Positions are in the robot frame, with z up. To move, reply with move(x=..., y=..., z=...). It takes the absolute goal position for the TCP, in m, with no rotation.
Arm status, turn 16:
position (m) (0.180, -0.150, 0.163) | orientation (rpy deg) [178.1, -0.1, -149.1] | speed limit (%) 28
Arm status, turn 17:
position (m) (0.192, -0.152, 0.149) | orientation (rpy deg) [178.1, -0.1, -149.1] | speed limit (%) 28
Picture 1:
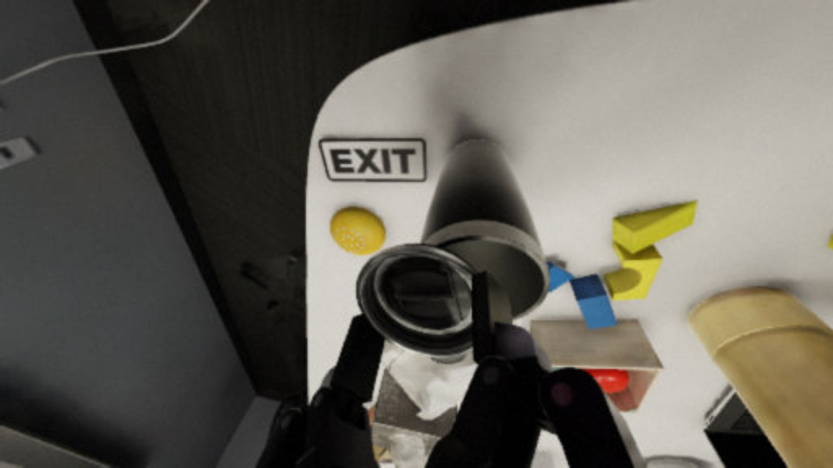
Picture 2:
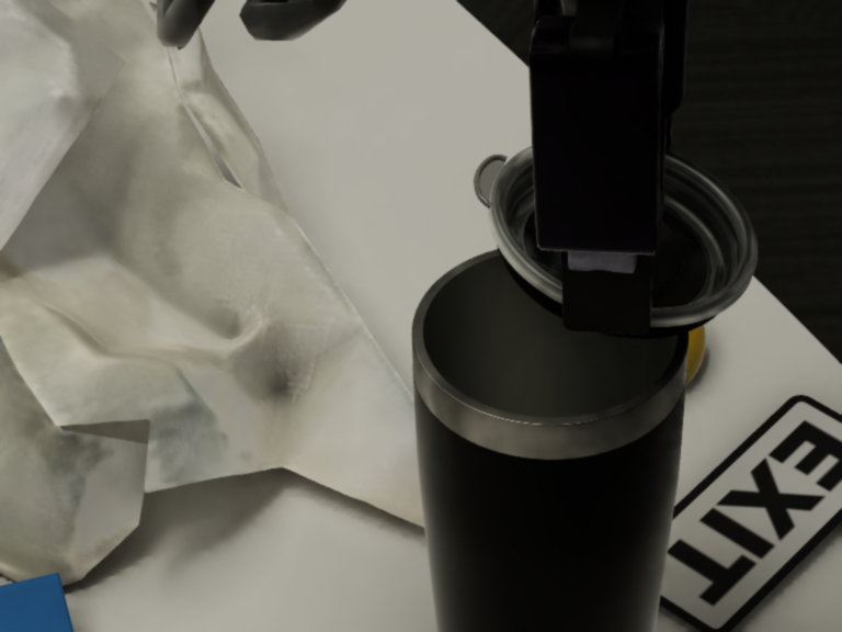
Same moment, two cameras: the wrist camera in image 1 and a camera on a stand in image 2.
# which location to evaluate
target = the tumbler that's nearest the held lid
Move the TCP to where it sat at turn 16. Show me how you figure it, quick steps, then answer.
Now at (0.192, -0.152, 0.149)
Move by (-0.012, 0.002, 0.014)
x: 0.192 - 0.012 = 0.180
y: -0.152 + 0.002 = -0.150
z: 0.149 + 0.014 = 0.163
Answer: move(x=0.180, y=-0.150, z=0.163)
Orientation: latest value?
[178.1, -0.1, -149.1]
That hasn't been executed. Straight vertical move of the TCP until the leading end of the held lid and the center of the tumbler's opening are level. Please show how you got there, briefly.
Now at (0.192, -0.152, 0.149)
Move by (0.000, 0.000, -0.007)
x: 0.192 + 0.000 = 0.192
y: -0.152 + 0.000 = -0.152
z: 0.149 - 0.007 = 0.142
Answer: move(x=0.192, y=-0.152, z=0.142)
